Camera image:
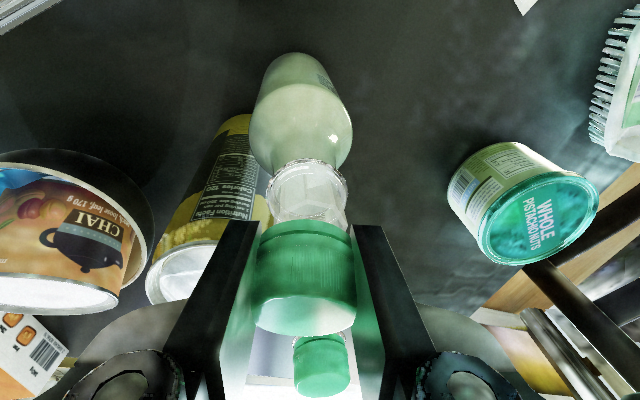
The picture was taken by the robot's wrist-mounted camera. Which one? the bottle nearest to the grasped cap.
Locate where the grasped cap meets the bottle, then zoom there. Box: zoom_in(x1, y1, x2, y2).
zoom_in(220, 170, 390, 340)
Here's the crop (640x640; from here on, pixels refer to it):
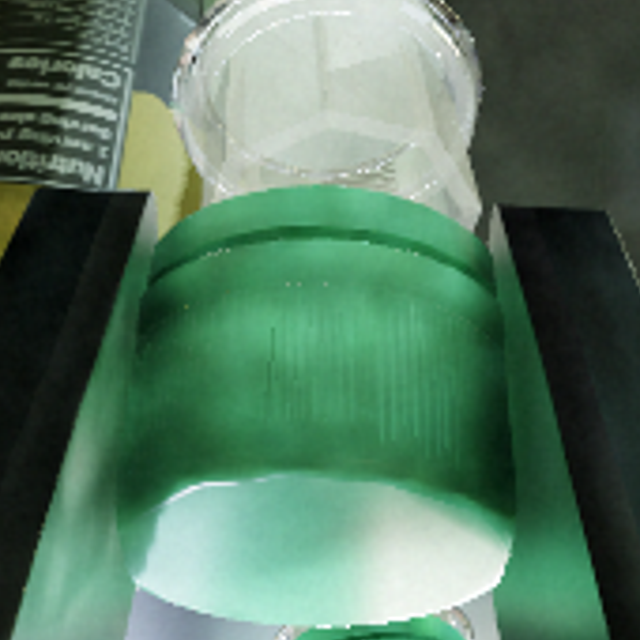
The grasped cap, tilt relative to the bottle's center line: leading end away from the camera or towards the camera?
towards
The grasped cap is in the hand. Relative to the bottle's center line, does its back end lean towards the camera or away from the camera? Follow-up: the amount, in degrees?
13 degrees away
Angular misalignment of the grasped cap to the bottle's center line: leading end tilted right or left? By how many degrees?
5 degrees right
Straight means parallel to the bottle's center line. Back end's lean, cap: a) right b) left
b
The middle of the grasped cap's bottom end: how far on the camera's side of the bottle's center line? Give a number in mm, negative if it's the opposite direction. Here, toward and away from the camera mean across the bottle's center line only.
-0.3
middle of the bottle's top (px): (341, 226)
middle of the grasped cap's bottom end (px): (322, 296)
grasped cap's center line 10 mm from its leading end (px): (318, 430)
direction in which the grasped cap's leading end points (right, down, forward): [0.00, -0.73, 0.68]
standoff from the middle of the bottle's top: 6.9 mm
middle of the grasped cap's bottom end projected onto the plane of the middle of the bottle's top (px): (318, 232)
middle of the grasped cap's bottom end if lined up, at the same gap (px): (347, 291)
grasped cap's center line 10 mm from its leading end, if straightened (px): (331, 409)
